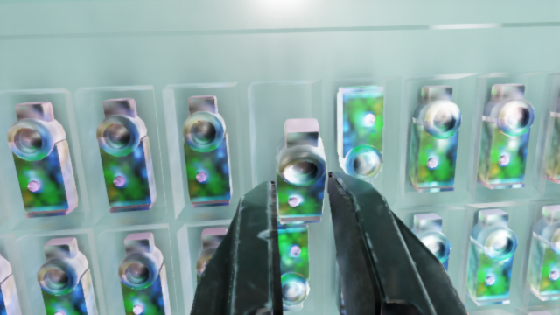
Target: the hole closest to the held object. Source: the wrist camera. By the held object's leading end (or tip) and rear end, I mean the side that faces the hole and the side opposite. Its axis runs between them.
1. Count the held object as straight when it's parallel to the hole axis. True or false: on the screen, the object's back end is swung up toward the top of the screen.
False
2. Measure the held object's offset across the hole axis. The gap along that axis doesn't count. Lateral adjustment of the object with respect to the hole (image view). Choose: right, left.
Left
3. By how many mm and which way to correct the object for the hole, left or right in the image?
2.5 mm left
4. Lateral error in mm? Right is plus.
2.5 mm
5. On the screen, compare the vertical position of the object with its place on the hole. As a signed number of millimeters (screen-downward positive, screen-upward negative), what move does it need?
-1.9 mm
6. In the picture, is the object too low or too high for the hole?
It's too low in the picture.
